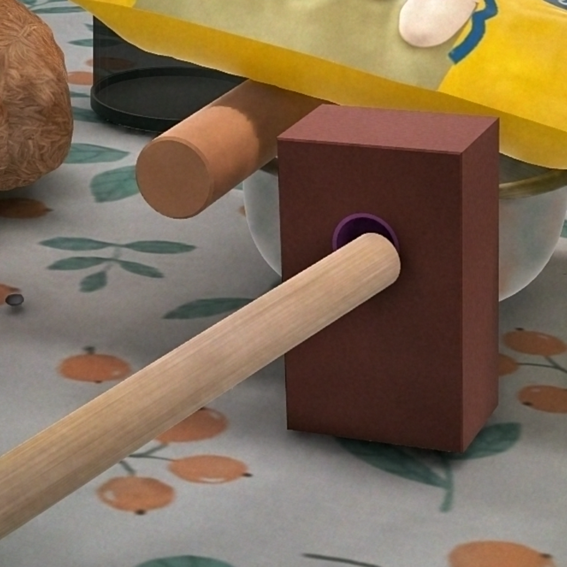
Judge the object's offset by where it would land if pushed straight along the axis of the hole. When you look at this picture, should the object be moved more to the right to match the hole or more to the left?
left

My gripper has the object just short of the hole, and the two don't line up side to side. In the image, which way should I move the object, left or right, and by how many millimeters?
Left, 5.4 mm

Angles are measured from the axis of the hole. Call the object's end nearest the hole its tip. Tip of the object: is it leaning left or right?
Right.

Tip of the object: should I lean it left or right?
Left.

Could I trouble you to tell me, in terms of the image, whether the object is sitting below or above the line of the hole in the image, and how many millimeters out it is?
Below, 1.6 mm

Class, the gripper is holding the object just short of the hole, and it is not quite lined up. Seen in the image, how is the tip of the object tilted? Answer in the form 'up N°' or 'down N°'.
up 4.1°

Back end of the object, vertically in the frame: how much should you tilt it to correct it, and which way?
4.1°, up
